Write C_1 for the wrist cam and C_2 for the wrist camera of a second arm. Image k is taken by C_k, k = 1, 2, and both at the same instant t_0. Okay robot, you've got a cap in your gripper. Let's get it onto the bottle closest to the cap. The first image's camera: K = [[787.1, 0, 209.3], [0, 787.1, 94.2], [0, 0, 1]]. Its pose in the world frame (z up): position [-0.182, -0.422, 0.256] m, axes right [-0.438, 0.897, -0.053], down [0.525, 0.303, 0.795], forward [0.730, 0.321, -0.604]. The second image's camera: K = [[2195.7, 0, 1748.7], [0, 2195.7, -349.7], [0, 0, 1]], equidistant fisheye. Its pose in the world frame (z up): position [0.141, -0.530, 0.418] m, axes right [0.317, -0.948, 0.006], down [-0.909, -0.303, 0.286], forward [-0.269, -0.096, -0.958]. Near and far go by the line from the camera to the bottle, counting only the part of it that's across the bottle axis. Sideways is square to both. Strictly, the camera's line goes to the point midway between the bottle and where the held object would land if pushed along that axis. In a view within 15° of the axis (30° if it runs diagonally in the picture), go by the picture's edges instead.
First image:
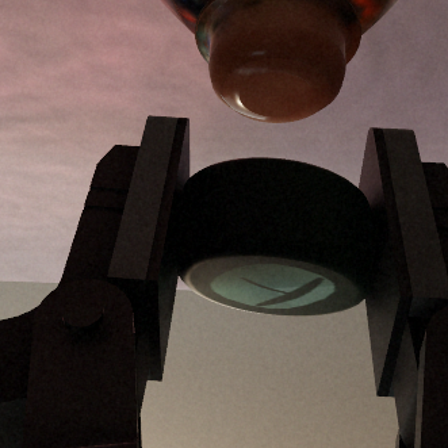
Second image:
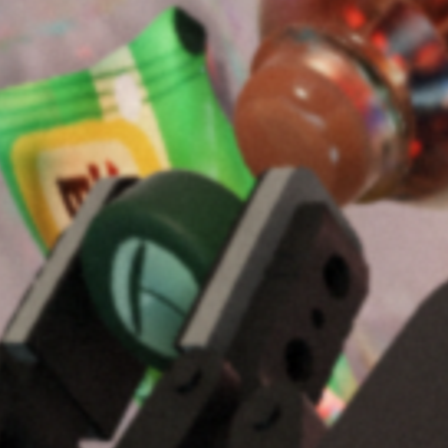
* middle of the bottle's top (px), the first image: [276, 95]
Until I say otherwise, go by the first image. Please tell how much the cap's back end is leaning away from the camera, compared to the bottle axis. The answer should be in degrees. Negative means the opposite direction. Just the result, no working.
4.2
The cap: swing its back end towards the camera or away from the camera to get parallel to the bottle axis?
towards
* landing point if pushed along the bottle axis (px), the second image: [293, 179]
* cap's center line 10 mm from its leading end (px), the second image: [177, 283]
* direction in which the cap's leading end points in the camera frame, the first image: [0.09, -0.84, 0.54]
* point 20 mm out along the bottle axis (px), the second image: [214, 218]
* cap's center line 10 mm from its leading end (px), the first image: [272, 253]
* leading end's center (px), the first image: [274, 196]
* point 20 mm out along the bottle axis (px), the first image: [276, 188]
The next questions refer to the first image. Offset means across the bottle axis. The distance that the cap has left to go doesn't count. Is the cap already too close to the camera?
Yes
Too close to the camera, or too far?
Too close.
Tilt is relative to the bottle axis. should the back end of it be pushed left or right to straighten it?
right
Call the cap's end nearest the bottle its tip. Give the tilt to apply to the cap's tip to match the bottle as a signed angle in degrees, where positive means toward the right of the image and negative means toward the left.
-2.1°
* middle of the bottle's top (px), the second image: [281, 156]
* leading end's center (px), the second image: [213, 254]
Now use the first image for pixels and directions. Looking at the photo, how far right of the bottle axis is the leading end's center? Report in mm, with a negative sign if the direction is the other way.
-0.3
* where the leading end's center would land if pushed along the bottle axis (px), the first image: [275, 82]
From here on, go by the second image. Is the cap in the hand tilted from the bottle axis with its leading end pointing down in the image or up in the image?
down
